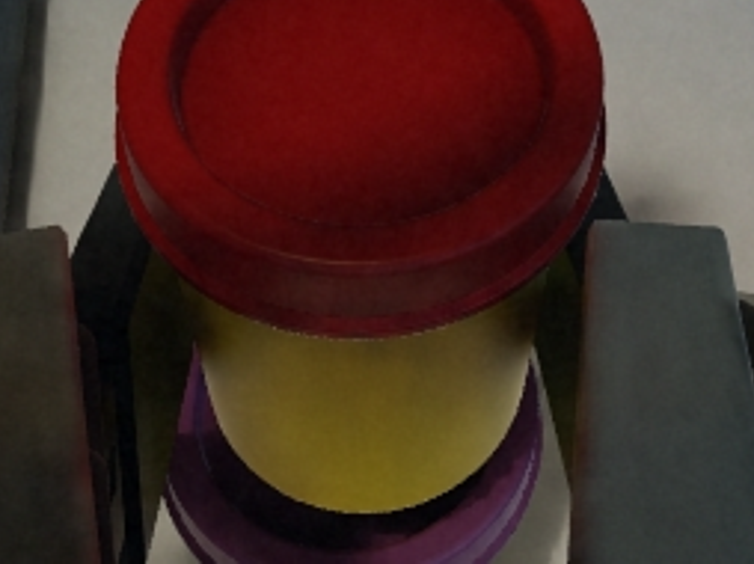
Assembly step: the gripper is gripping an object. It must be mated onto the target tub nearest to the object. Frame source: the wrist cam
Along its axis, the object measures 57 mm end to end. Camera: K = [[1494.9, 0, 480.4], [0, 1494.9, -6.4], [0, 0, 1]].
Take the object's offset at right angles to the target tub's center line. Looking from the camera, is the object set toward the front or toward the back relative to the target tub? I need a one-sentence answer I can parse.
It is set toward the front.

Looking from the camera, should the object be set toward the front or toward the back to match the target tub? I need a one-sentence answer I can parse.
It should be set toward the back.

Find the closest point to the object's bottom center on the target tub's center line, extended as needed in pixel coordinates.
(347, 338)

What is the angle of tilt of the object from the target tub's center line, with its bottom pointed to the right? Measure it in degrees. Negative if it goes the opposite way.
-0.1

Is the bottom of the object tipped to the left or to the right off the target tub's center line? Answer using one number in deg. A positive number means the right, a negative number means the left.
-0.1

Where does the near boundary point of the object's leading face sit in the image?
(373, 517)

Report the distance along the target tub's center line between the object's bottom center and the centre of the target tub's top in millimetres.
14.3 mm

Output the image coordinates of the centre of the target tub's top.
(349, 395)

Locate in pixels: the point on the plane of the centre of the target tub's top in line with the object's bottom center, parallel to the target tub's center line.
(369, 419)

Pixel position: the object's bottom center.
(368, 362)

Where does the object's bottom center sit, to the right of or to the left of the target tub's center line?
Right

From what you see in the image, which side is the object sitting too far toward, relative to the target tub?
The right

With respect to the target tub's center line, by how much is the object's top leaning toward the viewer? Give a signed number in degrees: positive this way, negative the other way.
+1.1
